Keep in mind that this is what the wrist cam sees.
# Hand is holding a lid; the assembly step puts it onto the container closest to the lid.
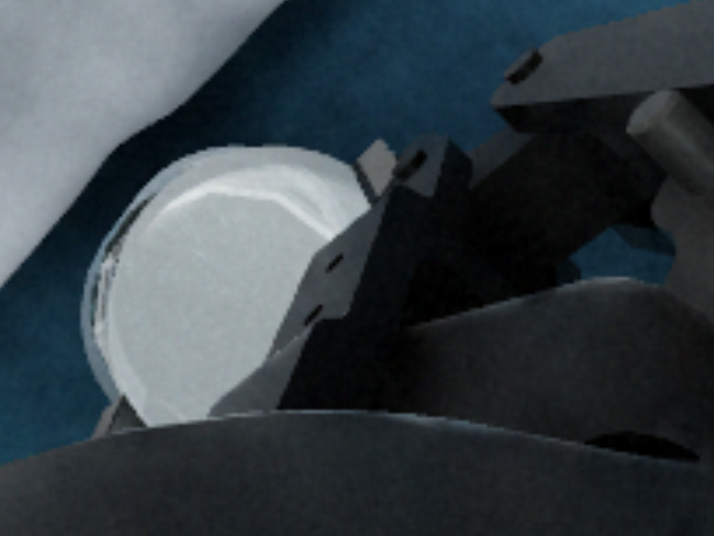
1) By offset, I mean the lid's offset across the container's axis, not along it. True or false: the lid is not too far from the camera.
True

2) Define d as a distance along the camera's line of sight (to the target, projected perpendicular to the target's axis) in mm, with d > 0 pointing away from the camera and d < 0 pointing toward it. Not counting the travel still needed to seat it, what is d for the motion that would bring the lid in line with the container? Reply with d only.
5.2

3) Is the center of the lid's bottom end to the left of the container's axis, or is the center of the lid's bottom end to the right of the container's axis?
Right

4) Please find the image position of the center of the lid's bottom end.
(270, 297)

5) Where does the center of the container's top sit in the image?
(227, 315)

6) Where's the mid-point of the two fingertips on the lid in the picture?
(285, 320)

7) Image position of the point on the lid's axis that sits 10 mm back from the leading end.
(274, 320)

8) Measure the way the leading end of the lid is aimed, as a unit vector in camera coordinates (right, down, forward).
[-0.12, -0.19, 0.98]

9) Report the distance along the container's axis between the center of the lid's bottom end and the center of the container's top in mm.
3.4 mm

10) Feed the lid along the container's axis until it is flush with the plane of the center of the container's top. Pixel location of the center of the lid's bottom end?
(270, 291)
